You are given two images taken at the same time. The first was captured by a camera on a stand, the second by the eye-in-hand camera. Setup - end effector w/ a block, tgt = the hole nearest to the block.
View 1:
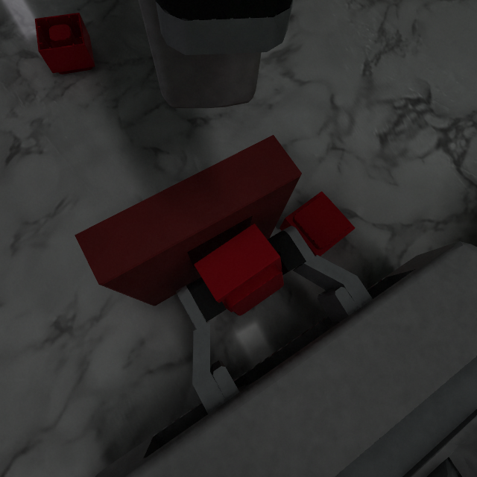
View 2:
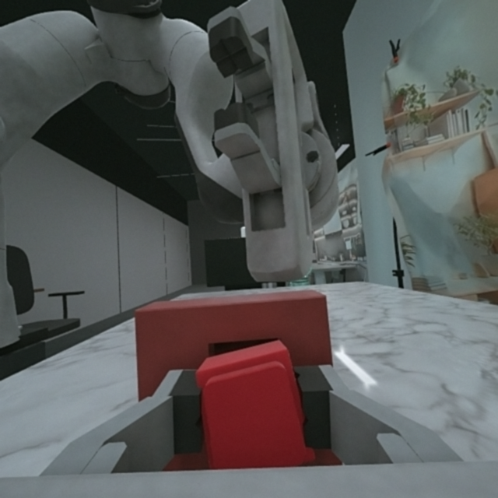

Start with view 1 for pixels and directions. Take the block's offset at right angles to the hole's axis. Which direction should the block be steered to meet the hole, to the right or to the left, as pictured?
It should be steered to the left.
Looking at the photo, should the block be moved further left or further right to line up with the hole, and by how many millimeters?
Further left, 1.5 mm
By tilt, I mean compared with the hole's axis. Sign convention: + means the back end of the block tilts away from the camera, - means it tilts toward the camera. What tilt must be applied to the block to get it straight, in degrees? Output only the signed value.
+10.7
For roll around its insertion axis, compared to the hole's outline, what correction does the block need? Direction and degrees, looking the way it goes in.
Clockwise 8.4°
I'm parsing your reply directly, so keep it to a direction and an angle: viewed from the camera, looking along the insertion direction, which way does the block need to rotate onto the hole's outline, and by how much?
clockwise 8.4°
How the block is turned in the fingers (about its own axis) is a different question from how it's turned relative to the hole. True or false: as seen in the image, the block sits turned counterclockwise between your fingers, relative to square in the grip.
True
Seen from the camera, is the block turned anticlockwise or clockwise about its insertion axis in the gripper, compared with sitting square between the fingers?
Anticlockwise
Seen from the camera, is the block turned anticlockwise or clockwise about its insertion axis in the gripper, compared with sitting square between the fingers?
Anticlockwise
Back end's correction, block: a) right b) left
b
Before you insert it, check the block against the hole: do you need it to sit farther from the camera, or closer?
Closer
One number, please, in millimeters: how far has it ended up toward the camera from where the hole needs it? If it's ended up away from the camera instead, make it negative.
-1.3 mm
